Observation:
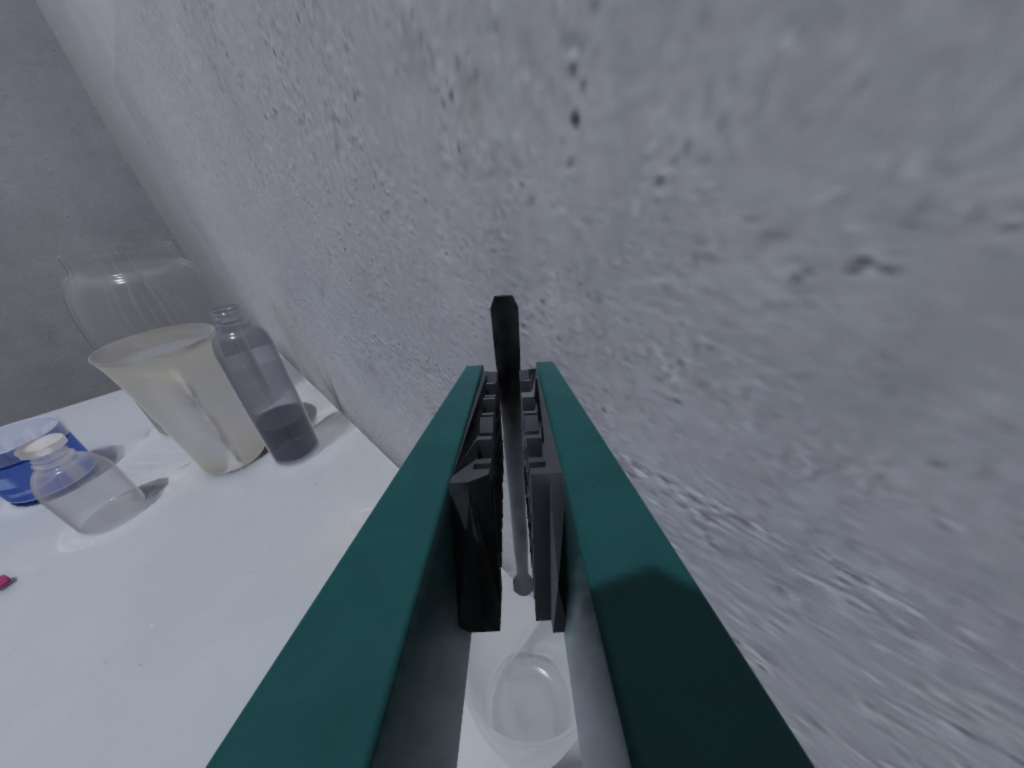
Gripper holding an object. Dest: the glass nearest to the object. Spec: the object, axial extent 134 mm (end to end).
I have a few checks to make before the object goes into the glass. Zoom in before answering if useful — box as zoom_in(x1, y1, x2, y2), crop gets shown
zoom_in(360, 408, 720, 768)
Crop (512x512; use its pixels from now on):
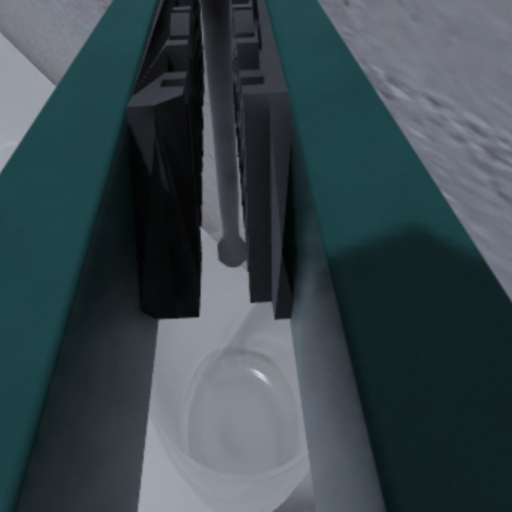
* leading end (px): (233, 265)
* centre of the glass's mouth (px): (239, 332)
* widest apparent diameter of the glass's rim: 242 px
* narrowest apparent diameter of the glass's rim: 199 px
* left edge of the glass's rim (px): (140, 337)
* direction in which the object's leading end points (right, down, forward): [0.05, 0.82, 0.57]
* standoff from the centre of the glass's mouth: 33 mm
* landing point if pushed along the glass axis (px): (235, 314)
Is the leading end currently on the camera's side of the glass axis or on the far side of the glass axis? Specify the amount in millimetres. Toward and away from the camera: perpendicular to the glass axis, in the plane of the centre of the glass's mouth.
far side, 5 mm
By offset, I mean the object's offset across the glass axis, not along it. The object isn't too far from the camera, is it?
Yes, it is.
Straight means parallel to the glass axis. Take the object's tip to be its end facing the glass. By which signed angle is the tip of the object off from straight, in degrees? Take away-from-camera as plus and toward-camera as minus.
+2°
